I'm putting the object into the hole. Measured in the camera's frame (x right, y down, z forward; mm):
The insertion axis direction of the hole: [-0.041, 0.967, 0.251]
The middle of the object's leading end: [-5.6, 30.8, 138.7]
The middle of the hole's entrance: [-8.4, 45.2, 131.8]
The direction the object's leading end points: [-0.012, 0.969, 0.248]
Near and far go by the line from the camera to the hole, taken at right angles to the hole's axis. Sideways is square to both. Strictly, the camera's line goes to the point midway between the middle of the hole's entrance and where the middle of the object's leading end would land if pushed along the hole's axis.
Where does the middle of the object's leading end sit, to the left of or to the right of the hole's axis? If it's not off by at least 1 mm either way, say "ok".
Right
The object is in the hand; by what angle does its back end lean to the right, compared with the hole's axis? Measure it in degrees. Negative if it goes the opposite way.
-2
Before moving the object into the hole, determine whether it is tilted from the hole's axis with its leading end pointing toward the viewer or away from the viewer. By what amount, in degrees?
0 degrees
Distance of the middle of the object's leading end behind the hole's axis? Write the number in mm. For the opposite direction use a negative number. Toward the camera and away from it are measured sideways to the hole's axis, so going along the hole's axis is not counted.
10.3
